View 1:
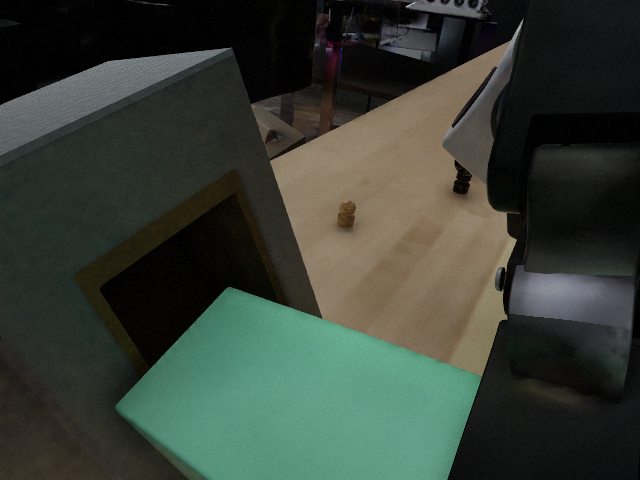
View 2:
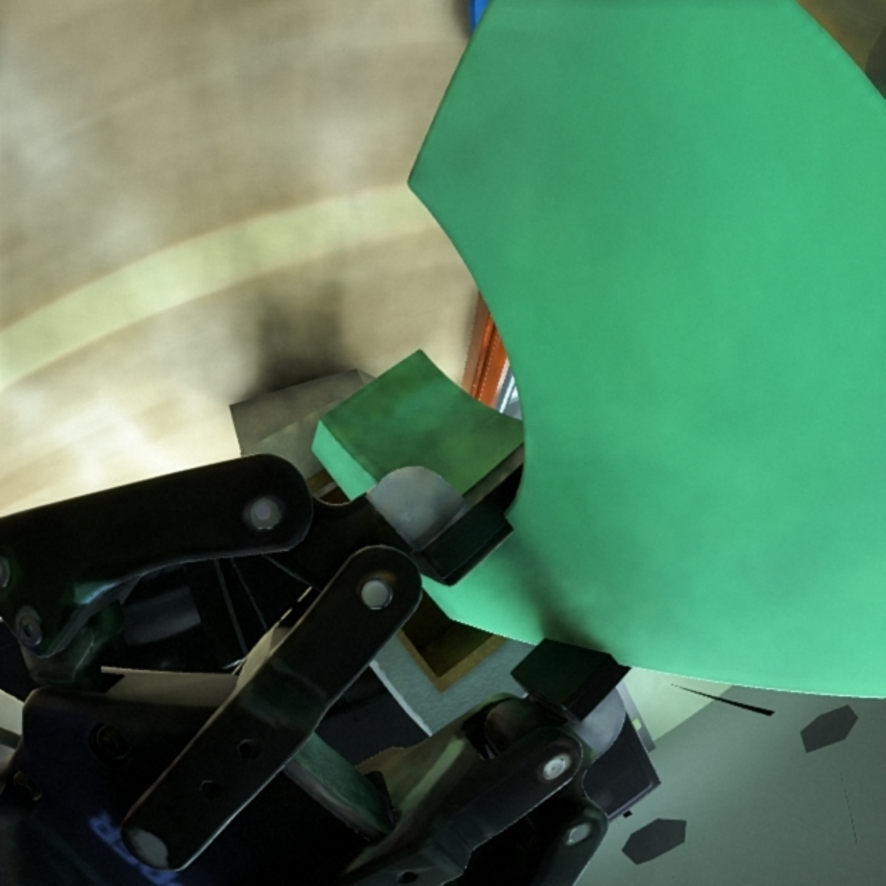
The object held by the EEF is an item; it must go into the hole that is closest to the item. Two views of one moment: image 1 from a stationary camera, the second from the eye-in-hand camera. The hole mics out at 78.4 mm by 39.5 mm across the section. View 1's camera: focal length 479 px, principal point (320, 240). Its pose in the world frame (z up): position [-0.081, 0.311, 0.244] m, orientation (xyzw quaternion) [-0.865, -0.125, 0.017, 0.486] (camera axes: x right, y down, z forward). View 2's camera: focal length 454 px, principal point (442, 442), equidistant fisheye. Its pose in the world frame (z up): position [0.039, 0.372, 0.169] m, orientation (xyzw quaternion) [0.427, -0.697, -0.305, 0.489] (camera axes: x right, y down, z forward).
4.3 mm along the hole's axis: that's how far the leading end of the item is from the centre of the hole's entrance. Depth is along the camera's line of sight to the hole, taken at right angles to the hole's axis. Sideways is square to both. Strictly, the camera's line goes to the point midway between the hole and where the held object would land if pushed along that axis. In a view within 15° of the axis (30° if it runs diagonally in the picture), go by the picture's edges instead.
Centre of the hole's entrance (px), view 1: (233, 353)
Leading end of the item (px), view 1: (241, 425)
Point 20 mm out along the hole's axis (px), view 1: (287, 380)
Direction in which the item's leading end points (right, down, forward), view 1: [-0.77, -0.18, 0.61]
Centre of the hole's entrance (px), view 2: (420, 560)
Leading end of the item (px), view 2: (419, 504)
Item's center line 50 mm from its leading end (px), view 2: (479, 479)
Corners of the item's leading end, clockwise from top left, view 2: (309, 448), (390, 390), (518, 551), (450, 619)
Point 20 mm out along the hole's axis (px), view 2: (441, 559)
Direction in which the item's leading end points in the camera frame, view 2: [-0.34, 0.24, 0.91]
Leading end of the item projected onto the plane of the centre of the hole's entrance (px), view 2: (415, 505)
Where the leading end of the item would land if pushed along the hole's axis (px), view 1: (230, 418)
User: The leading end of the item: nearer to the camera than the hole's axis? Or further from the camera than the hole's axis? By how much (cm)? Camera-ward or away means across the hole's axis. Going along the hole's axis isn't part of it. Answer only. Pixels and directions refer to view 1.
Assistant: Further, 1.23 cm
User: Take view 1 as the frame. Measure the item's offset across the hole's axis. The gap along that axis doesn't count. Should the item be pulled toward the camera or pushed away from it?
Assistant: pulled
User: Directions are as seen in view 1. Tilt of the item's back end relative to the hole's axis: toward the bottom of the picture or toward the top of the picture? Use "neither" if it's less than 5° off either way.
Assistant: neither
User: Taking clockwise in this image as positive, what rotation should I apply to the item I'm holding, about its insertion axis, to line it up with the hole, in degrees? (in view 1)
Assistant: +6°
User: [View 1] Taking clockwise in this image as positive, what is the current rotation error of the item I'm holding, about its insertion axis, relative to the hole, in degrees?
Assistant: -6°
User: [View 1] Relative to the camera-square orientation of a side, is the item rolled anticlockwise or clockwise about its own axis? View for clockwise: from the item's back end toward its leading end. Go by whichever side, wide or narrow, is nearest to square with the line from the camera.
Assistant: Clockwise
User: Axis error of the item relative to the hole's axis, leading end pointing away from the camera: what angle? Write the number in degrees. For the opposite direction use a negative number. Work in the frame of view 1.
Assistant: -1
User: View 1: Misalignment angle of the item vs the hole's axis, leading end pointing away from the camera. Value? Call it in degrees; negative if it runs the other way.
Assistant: -1
